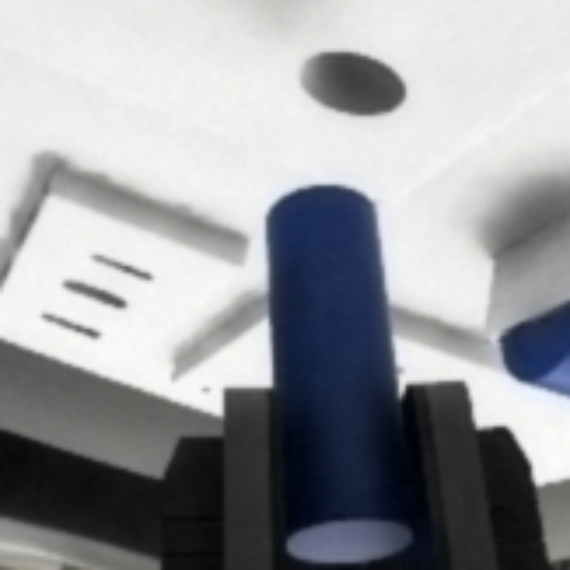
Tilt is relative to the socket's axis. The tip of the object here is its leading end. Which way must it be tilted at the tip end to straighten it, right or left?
right
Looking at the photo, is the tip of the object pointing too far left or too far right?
It's pointing too far left.
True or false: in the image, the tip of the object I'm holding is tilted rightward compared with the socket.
False
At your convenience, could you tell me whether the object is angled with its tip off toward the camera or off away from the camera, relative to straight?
Away
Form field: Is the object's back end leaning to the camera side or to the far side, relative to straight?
The back end leans 13° to the camera side.
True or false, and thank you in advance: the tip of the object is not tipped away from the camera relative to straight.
False
